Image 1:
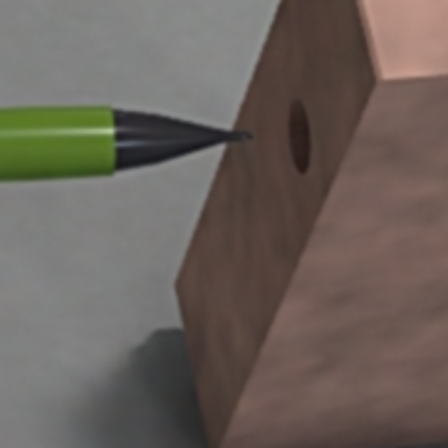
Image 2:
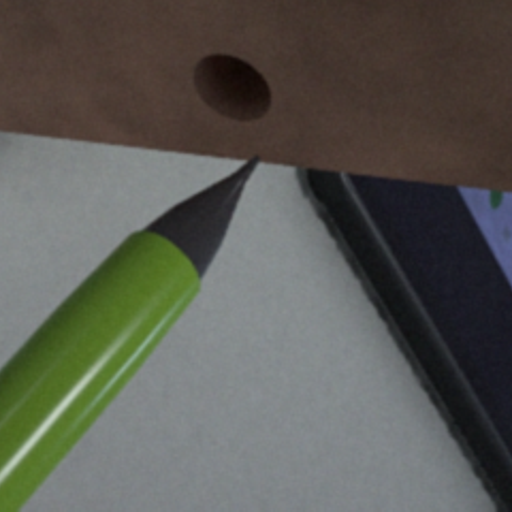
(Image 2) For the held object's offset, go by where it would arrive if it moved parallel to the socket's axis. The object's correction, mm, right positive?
-7.1 mm
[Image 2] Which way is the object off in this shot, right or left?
It's off to the right.
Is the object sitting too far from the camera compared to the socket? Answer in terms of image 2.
No
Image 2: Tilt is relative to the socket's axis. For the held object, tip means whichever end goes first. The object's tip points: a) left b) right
b
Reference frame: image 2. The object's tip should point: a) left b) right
a
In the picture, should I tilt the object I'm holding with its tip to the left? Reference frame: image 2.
Yes
